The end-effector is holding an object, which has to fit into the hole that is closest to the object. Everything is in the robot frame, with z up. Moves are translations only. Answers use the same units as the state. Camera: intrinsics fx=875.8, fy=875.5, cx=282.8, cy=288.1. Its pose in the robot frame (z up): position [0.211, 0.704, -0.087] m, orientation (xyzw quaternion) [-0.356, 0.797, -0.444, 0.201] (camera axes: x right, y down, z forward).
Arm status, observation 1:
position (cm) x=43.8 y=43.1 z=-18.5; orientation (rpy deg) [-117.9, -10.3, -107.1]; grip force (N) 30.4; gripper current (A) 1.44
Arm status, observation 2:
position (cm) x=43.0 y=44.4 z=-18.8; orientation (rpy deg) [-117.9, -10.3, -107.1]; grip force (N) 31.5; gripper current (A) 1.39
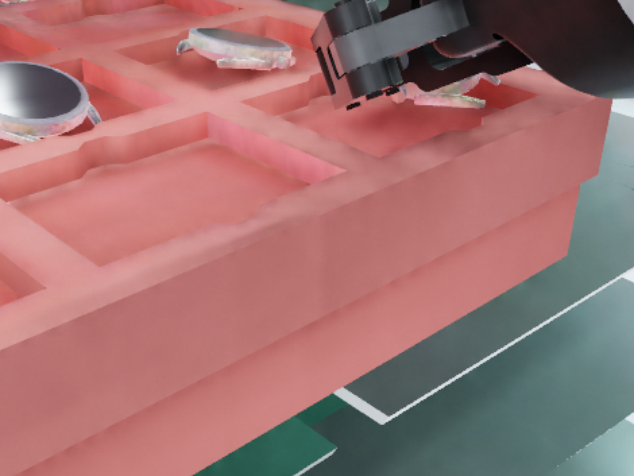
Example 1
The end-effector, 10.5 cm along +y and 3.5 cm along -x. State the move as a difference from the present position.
x=-3.5 y=10.5 z=0.0

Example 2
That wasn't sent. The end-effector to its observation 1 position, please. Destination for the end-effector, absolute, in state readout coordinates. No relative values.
x=43.8 y=43.1 z=-18.5
